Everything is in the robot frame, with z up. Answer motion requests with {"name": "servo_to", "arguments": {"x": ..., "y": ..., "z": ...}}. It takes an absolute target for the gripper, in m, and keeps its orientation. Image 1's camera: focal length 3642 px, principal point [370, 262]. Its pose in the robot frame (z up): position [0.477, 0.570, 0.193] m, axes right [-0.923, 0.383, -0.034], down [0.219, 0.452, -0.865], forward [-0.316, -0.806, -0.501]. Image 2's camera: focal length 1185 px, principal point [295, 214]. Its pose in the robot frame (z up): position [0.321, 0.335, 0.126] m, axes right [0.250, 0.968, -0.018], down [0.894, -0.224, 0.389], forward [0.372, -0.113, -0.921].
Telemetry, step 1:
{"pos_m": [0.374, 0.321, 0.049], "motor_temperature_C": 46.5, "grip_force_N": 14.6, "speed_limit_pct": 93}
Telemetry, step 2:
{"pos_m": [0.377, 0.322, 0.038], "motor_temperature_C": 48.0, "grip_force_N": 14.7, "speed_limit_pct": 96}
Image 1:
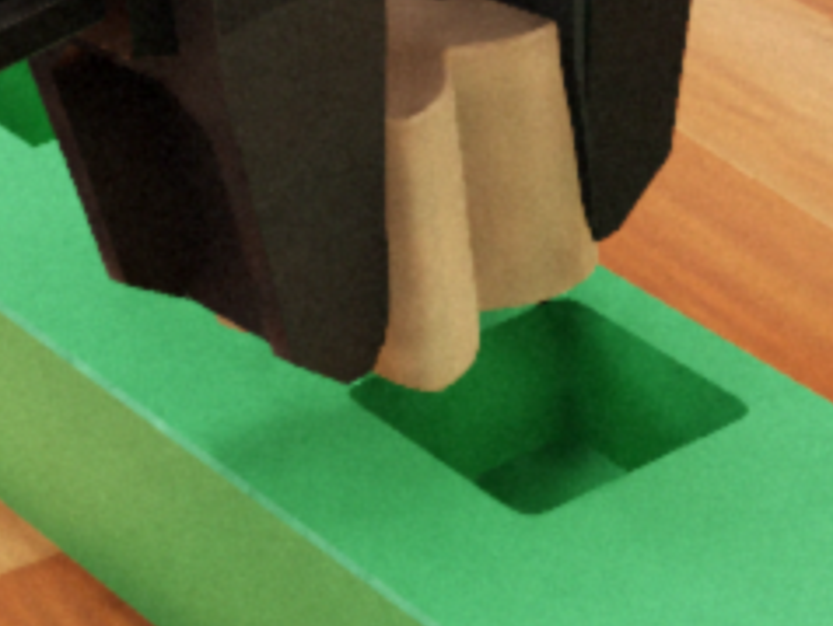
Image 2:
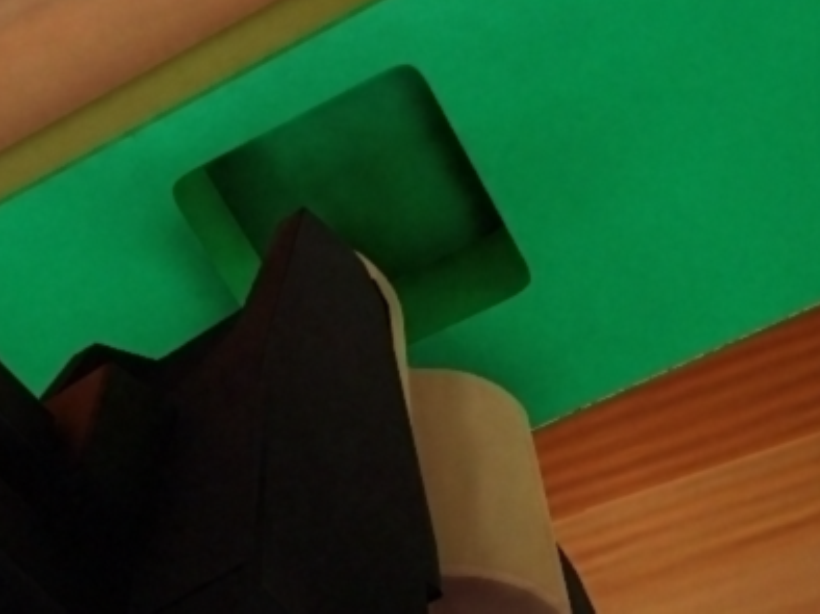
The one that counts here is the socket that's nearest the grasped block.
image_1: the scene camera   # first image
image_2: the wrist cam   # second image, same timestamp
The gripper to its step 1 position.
{"name": "servo_to", "arguments": {"x": 0.374, "y": 0.321, "z": 0.049}}

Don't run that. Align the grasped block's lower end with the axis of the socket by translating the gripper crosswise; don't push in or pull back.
{"name": "servo_to", "arguments": {"x": 0.366, "y": 0.326, "z": 0.038}}
